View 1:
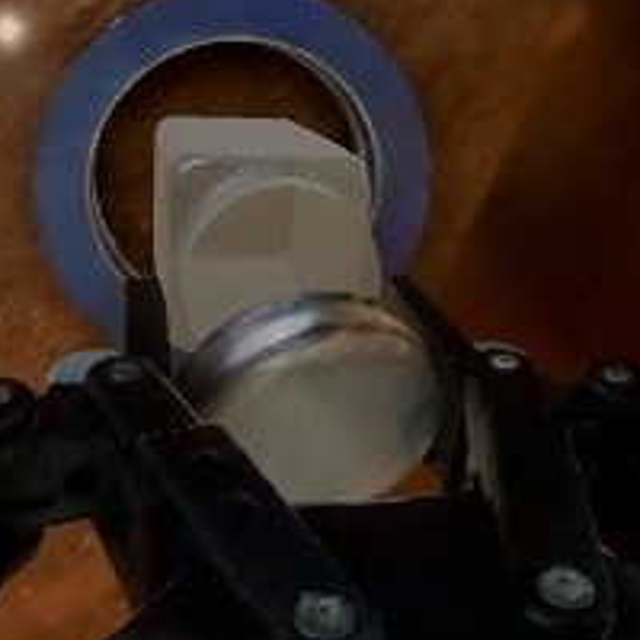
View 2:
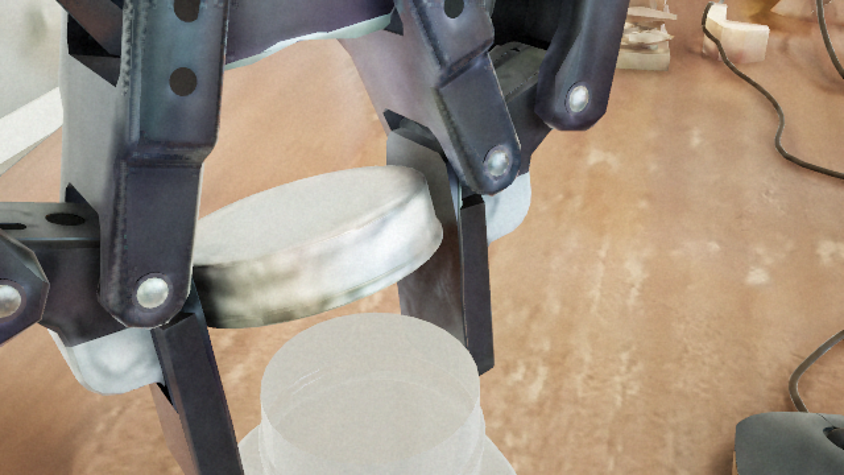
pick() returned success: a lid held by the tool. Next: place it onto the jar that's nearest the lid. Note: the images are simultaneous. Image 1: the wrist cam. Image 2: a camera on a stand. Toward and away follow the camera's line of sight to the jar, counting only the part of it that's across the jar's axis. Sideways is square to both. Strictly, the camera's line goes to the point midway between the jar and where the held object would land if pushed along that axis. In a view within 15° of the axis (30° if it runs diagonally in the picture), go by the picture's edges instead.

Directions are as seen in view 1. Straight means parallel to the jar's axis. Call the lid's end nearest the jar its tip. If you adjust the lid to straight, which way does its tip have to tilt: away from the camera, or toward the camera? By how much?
Away from the camera, 19 degrees
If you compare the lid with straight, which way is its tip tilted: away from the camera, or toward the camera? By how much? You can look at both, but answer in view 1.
Toward the camera, 19 degrees
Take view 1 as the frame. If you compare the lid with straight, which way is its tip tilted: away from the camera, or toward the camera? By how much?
Toward the camera, 19 degrees
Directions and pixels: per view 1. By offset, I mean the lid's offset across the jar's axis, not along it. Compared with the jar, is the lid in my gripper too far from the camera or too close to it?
It's too far from the camera.
